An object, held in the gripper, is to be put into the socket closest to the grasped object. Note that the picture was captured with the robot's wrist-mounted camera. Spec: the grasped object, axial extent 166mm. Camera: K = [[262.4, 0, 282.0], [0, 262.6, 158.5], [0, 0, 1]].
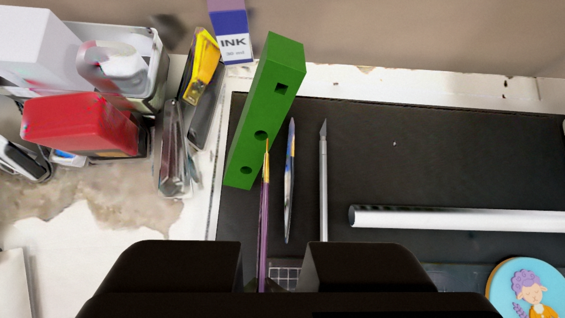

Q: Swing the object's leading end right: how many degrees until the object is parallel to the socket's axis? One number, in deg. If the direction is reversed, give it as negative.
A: +1
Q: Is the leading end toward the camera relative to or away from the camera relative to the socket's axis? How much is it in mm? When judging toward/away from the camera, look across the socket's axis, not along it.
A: Toward, 3.0 mm
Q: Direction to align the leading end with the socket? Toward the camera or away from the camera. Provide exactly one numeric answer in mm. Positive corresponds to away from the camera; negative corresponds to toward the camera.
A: +3.0
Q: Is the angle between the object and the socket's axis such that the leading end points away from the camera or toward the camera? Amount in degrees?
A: Toward, 14°
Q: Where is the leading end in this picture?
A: [267, 138]
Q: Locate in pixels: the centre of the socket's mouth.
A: [261, 135]
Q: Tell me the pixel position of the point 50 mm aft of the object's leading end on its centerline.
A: [264, 201]
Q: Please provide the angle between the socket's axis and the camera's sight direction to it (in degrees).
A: 42°
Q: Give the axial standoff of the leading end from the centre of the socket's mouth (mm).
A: 6.4 mm
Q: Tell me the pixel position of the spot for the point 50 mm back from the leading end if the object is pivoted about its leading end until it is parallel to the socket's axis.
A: [264, 192]
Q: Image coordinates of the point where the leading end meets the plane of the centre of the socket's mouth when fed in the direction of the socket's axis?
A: [267, 133]
